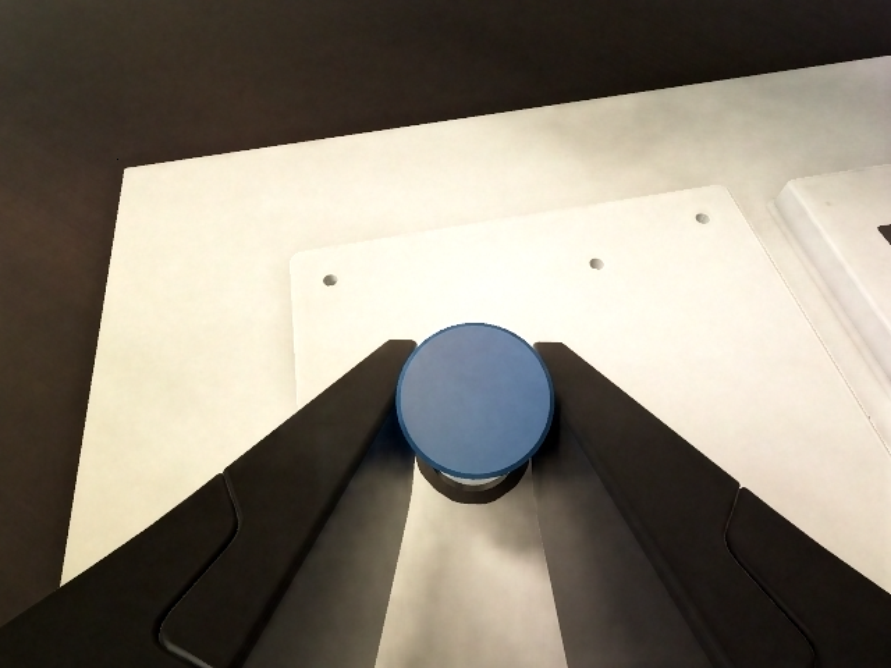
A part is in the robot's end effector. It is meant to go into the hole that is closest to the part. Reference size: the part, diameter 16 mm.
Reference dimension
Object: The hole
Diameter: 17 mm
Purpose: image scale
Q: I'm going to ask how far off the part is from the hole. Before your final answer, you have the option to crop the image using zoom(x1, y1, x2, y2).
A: zoom(250, 170, 620, 540)
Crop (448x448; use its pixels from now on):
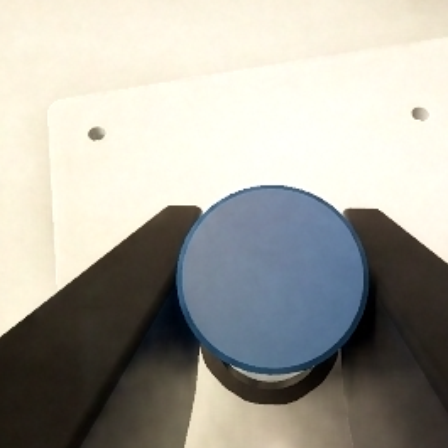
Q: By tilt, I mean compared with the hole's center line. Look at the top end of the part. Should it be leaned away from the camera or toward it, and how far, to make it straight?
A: Away from the camera, 14 degrees
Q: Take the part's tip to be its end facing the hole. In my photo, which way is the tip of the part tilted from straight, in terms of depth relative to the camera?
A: Away from the camera
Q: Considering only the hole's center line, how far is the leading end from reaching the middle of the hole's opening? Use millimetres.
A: 3.0 mm
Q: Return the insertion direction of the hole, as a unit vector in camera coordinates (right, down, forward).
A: [0.03, 0.50, 0.87]
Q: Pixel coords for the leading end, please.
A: (269, 327)
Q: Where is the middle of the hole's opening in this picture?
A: (269, 334)
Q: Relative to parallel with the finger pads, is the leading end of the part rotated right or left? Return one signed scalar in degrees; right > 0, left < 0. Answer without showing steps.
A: 0
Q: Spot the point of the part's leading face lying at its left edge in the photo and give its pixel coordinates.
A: (217, 324)
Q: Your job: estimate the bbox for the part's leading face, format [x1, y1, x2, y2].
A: [218, 276, 321, 381]
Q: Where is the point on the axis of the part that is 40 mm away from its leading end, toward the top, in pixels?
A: (271, 290)
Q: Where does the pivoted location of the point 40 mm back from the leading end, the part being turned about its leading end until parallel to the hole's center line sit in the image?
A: (276, 200)
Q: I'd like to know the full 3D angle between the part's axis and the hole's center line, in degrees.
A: 14 deg
